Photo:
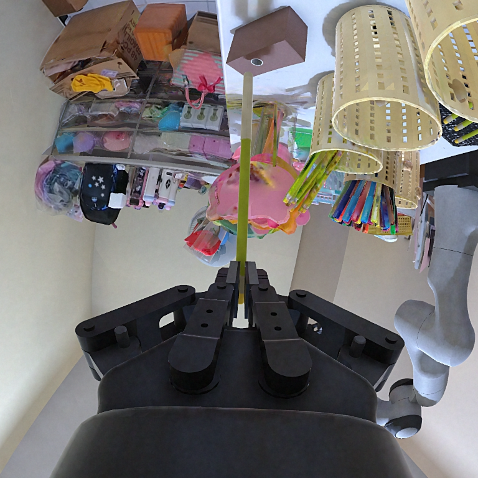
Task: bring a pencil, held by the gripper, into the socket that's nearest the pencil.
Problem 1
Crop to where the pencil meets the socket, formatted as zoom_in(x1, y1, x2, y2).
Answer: zoom_in(200, 10, 300, 110)
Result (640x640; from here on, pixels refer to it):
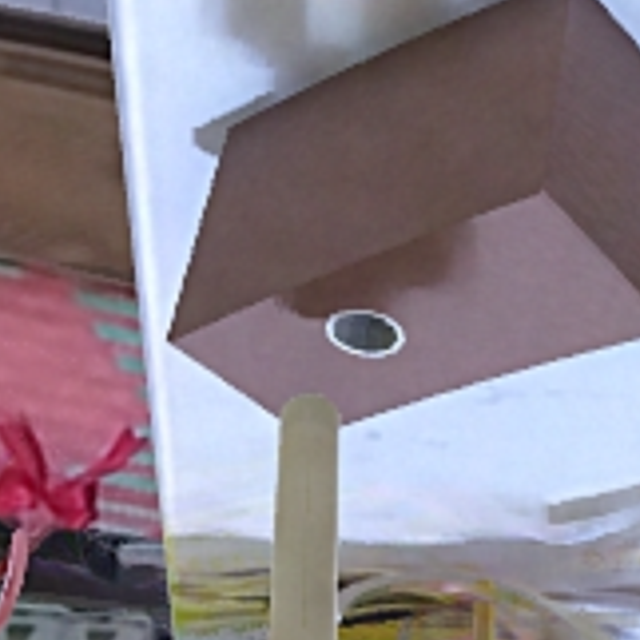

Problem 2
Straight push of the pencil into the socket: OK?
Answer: Not yet. Tilt the pencil's back end 7 degrees left and 5 degrees to the far side, pivoting on its leading end. Move the pencil 5 mm right and 6 mm to the far side. Then guide it straight in.
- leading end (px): [310, 406]
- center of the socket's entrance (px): [365, 333]
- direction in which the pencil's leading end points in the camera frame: [0.04, -1.00, 0.00]
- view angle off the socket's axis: 51 degrees
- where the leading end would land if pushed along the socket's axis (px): [334, 302]
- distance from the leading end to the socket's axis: 7 mm
